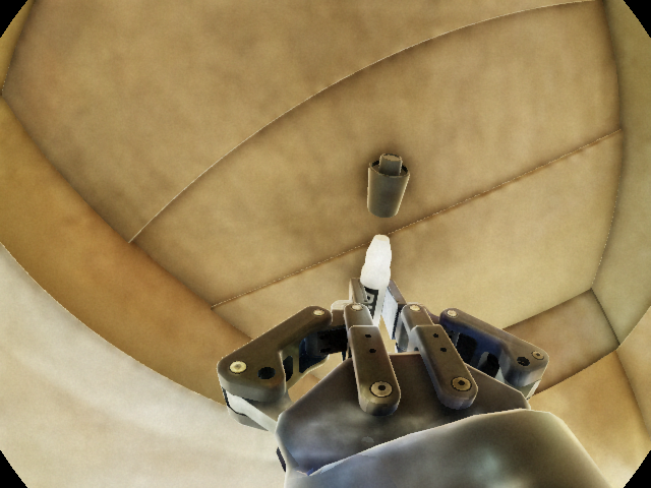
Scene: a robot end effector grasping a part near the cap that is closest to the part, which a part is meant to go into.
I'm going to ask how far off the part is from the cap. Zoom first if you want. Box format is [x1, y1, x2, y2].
[310, 170, 470, 330]
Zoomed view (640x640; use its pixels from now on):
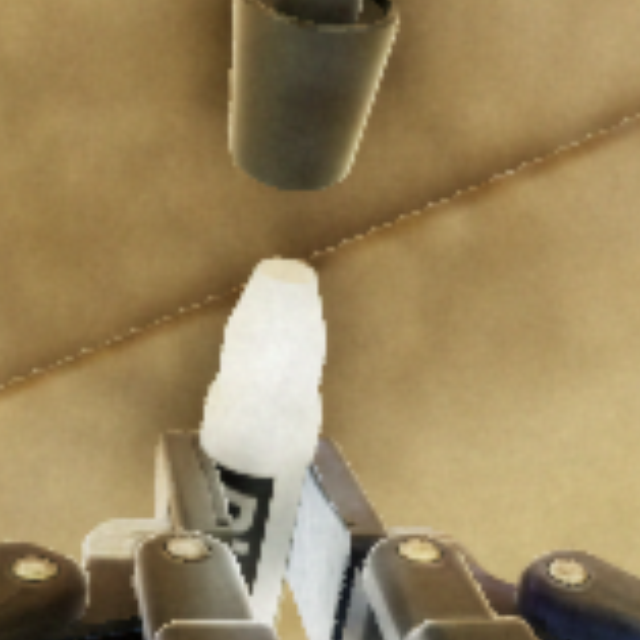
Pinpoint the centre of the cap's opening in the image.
[290, 154]
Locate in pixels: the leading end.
[286, 270]
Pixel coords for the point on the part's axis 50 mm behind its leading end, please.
[238, 552]
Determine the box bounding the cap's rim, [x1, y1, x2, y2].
[231, 123, 348, 189]
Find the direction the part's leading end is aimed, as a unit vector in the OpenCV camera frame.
[0.05, -0.90, -0.44]
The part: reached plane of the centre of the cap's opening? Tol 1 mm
no
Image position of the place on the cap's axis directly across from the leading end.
[266, 277]
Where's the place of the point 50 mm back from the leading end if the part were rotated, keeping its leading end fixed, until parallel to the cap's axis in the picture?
[234, 495]
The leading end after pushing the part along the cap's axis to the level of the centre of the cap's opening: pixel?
[311, 149]
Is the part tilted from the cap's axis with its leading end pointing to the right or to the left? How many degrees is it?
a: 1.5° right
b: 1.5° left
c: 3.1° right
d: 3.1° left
d
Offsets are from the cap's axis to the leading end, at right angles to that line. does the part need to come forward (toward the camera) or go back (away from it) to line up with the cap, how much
forward, 2 mm
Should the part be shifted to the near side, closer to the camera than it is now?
Yes
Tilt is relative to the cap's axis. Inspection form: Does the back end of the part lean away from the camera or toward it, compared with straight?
The back end leans 14.9° toward the camera.
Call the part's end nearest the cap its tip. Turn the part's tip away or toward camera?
toward
